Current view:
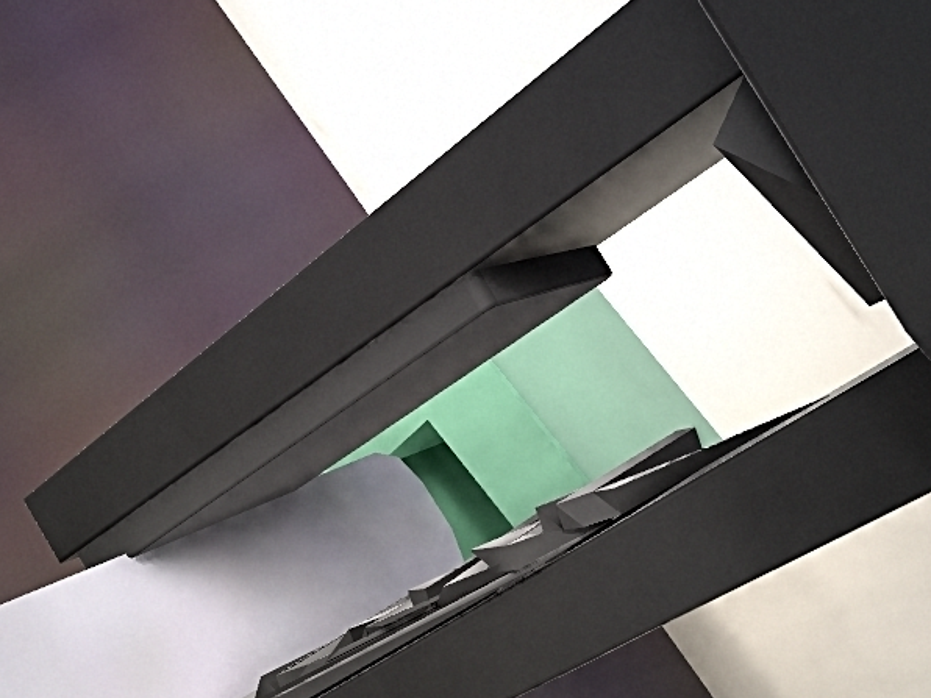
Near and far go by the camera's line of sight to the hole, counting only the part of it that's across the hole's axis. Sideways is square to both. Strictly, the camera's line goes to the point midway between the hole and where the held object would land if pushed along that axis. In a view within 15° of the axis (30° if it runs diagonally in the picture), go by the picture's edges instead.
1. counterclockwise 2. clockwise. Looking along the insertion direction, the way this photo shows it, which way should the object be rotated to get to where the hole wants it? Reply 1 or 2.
1
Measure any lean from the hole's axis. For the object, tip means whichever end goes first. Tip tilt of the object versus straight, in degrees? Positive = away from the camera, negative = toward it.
-4.3°
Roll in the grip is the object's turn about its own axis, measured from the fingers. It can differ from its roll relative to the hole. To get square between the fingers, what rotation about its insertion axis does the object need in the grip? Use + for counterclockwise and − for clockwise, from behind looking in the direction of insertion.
-1.6°
